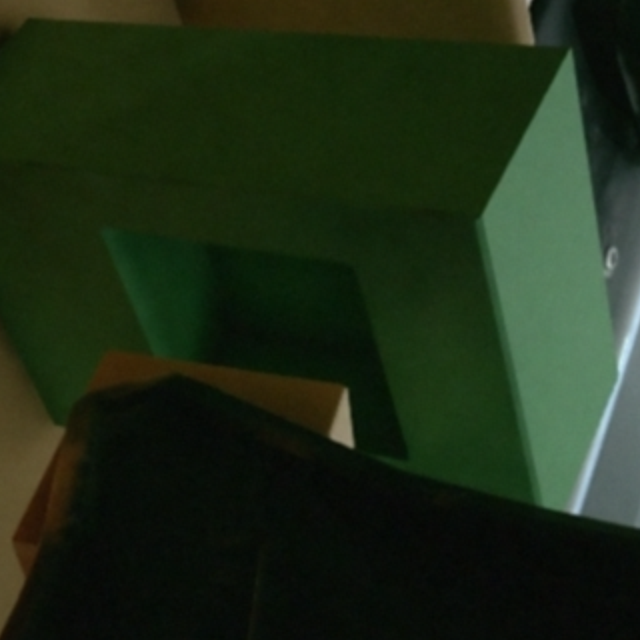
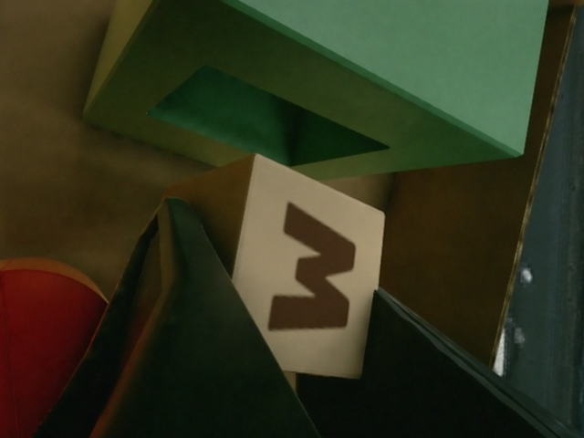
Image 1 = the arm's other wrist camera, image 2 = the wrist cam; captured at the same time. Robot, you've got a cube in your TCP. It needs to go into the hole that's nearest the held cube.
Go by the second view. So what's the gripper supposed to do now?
Tilt the cube's rear end 3 degrees left and 9 degrees to the far side, pivoting on its leading end. Roll it 8 degrees counterclockwise, as seen from its rear end. Shift the cube 5 mm left. Then push it straight in.
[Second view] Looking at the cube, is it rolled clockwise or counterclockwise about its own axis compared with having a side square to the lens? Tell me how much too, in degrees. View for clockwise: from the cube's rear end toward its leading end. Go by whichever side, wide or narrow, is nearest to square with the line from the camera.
Clockwise, 35 degrees
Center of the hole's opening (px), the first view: [256, 345]
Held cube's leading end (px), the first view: [239, 445]
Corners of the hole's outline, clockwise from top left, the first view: [98, 227], [353, 264], [411, 462], [178, 411]
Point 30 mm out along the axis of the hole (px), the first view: [145, 526]
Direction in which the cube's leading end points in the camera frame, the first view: [0.32, -0.67, 0.67]
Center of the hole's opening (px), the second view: [259, 129]
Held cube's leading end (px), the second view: [271, 198]
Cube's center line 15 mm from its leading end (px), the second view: [258, 277]
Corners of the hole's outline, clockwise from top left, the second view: [144, 114], [205, 63], [393, 148], [289, 167]
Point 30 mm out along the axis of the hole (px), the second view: [222, 283]
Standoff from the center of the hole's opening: 13 mm
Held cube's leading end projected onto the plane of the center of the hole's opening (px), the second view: [286, 136]
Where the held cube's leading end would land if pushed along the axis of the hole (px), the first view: [281, 373]
